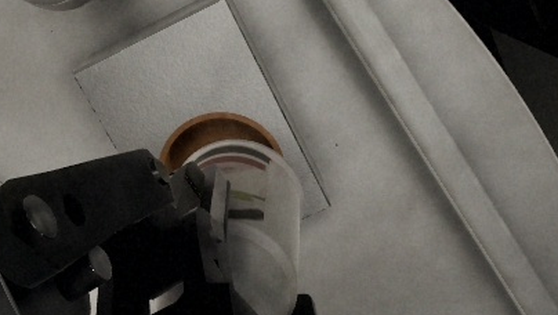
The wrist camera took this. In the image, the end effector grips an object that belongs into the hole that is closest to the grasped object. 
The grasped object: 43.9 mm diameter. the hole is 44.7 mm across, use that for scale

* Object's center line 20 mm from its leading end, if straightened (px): (237, 226)
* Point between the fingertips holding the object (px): (234, 253)
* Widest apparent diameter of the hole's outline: 116 px
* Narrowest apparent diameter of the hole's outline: 108 px
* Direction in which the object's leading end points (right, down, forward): [0.11, -0.29, 0.95]
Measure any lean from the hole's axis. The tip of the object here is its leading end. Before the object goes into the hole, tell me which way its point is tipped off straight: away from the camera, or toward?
Toward
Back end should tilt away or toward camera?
toward
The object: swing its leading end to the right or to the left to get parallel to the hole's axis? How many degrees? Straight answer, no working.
5 degrees left
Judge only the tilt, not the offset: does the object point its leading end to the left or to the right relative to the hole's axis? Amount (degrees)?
5 degrees right
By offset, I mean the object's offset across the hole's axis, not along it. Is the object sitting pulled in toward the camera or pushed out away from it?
Pulled in toward the camera, 5 mm.
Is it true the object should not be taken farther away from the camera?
No
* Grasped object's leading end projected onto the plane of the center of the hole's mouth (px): (237, 161)
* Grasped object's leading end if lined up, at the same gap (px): (219, 212)
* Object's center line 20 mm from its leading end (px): (232, 229)
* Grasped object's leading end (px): (237, 199)
